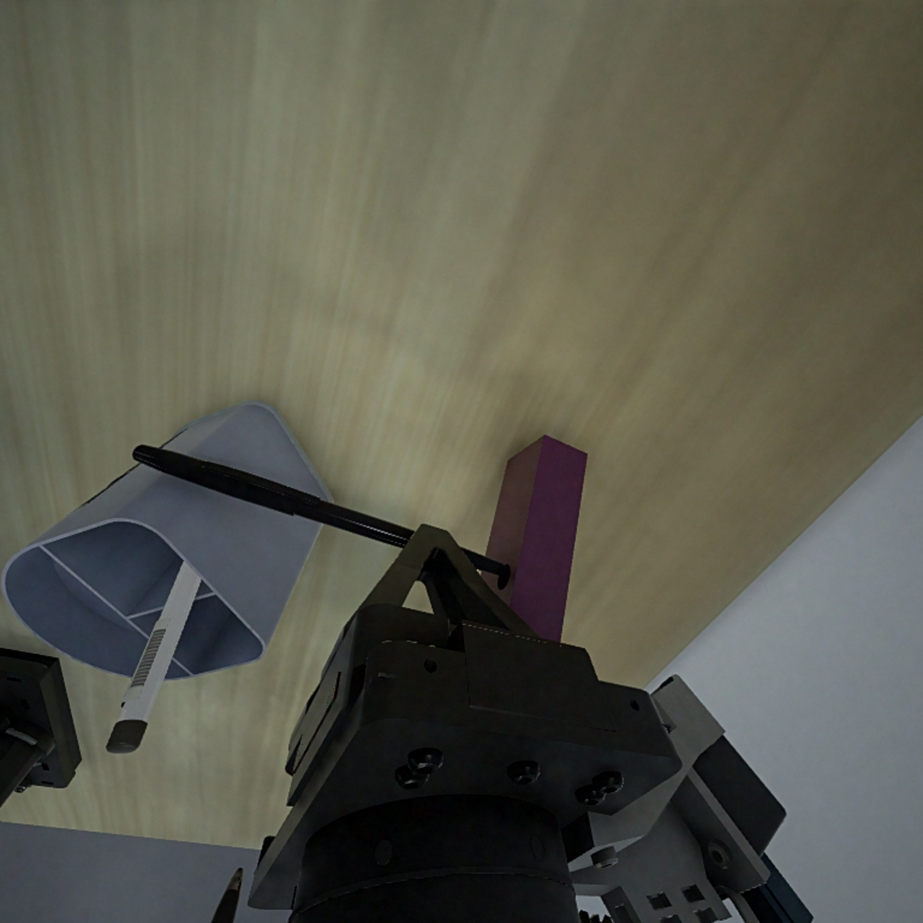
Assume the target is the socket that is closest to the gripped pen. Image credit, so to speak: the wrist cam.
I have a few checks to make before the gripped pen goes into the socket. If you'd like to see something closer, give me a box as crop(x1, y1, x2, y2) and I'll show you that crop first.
crop(430, 510, 560, 640)
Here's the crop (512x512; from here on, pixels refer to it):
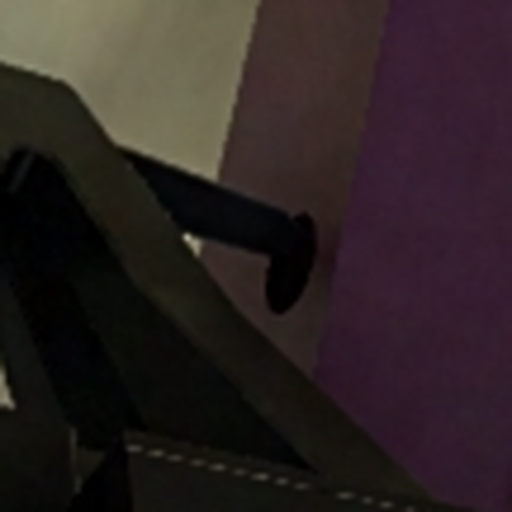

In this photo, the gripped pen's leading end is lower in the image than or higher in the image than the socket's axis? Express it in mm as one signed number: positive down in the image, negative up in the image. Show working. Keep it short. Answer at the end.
Leading end at (291, 237), socket at (290, 263)
Gap along the axis ≈ 1.5 mm
Pushed straight in, it lands at (303, 241)
Its miss has a component of 24.9 px up in the image
Scale that way ≈ 8.89 px/mm
Offset = 24.9 / 8.89 = 2.8 mm
Answer: -2.8

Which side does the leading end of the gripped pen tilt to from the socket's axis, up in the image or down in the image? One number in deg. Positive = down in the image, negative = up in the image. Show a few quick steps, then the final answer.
Leading end at (291, 237)
10 mm back along its center line: (212, 212)
If it were straight, that would be at (213, 210)
The difference has a component of 2.0 px down in the image
At about 9.03 px/mm, that's 2.0 / 9.03 = 0.2 mm
Its back end leans asin(0.2 / 10) = 1° that way, so its leading end points up in the image
Answer: -1

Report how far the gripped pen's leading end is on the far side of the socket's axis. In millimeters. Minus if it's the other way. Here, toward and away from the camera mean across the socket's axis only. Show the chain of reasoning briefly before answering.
Leading end at (291, 237), socket at (290, 263)
Gap along the axis ≈ 1.5 mm
Pushed straight in, it lands at (303, 241)
Its miss has a component of 5.6 px towards the camera
Scale that way ≈ 3.66 px/mm
Offset = 5.6 / 3.66 = 1.5 mm
Answer: -1.5

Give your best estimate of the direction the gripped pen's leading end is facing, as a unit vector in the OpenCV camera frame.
[0.91, 0.35, 0.23]

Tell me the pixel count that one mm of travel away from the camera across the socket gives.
3.6

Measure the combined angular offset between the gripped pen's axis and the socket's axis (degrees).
1
